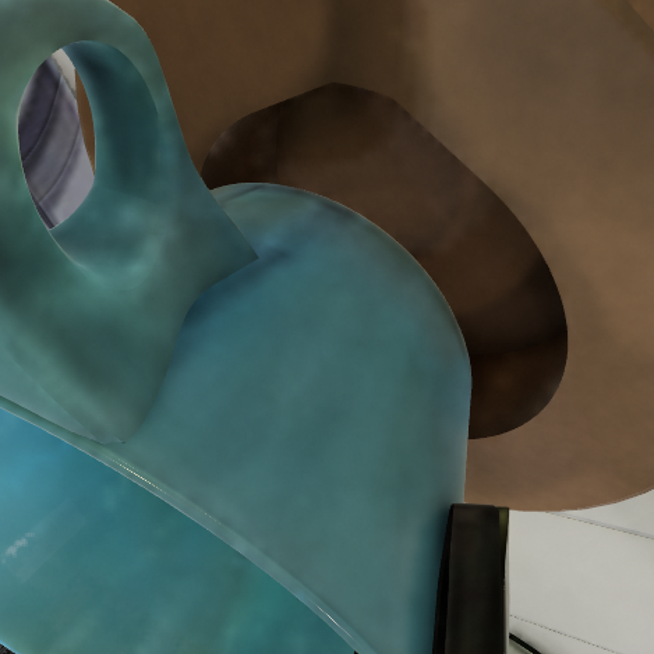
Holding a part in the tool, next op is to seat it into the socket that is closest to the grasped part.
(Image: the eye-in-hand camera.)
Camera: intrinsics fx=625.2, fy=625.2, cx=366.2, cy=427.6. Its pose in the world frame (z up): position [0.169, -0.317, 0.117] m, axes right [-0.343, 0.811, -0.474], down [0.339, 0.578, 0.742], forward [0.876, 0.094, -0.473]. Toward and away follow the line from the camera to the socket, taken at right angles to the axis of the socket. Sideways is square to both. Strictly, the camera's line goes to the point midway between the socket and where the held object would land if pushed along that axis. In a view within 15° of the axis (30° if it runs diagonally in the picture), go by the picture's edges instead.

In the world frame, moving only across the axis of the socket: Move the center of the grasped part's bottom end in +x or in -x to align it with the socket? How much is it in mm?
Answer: 5 mm -x

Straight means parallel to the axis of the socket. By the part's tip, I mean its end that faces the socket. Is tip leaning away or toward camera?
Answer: away

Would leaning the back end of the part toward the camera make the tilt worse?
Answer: Yes

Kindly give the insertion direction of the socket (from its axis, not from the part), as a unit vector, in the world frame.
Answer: [0.00, 0.00, -1.00]

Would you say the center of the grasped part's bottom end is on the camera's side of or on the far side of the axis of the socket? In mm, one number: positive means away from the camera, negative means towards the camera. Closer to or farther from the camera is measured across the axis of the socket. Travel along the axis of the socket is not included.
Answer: 5

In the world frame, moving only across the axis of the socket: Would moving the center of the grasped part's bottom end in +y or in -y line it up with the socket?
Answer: +y

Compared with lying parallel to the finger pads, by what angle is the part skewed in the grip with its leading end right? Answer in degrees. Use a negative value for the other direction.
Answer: 14

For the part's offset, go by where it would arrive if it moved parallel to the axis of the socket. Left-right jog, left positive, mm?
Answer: -4 mm

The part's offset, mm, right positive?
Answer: -4 mm

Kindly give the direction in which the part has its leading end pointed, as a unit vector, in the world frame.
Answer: [0.19, -0.01, -0.98]

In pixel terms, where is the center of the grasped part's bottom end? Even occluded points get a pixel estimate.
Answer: [310, 344]

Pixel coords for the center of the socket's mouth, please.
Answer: [365, 306]

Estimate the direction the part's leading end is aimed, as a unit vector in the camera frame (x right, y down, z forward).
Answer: [0.39, -0.67, 0.63]

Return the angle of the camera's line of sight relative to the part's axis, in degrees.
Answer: 47

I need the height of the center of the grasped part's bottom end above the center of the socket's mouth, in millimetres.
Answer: 12

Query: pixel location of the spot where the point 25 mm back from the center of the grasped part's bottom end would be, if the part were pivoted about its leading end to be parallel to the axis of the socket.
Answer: [239, 438]

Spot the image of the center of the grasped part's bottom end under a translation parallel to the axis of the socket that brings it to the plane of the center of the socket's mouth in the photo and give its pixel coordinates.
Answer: [340, 305]
